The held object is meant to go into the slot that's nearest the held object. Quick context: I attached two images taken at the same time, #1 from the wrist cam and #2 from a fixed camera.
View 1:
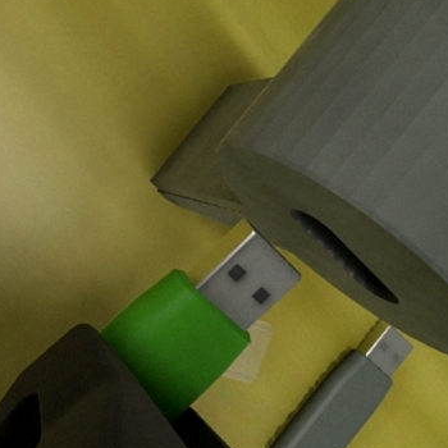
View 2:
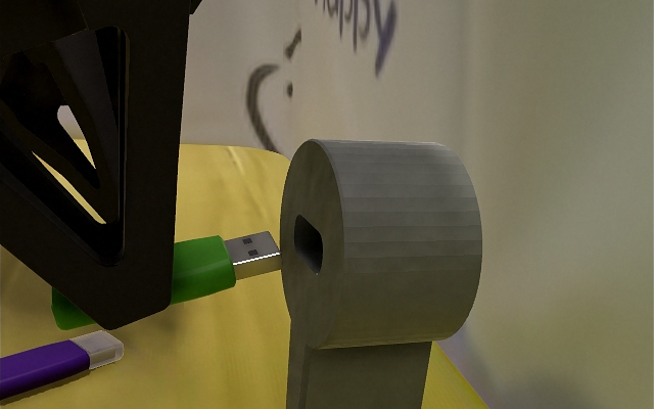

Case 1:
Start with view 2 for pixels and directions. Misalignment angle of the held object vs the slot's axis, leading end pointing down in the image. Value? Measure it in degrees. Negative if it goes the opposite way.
-12

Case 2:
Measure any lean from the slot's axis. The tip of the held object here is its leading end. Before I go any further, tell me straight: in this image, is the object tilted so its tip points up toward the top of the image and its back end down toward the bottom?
Yes

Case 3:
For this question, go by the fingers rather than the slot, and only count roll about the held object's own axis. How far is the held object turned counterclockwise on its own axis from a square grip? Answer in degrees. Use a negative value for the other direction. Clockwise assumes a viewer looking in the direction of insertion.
-9

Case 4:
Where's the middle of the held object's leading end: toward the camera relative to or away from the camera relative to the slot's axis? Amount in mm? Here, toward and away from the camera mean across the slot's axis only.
away, 8 mm

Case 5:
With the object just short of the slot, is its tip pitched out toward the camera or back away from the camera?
Out toward the camera

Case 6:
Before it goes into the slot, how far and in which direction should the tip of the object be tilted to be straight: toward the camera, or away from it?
6° away from the camera

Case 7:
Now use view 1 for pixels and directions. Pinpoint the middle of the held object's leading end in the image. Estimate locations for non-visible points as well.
(274, 247)

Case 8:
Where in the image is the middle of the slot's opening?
(344, 257)

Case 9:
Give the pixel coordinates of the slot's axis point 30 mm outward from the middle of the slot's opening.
(209, 423)

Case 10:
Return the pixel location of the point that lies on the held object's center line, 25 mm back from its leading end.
(149, 365)

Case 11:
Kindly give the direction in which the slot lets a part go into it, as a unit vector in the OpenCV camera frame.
[0.64, -0.77, 0.03]

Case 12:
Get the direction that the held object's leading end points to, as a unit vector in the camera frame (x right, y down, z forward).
[0.71, -0.68, -0.17]

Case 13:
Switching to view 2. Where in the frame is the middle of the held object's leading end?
(276, 249)

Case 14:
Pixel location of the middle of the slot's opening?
(307, 243)

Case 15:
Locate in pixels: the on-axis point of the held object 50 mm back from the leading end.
(56, 301)

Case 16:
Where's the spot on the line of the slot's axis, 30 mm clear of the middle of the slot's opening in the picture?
(174, 245)

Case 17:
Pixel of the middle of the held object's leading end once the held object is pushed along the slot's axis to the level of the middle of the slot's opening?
(296, 248)

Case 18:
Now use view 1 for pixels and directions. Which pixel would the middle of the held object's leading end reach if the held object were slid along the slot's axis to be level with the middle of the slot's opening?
(297, 219)

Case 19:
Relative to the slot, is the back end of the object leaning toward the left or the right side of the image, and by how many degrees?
Toward the left side, 8 degrees
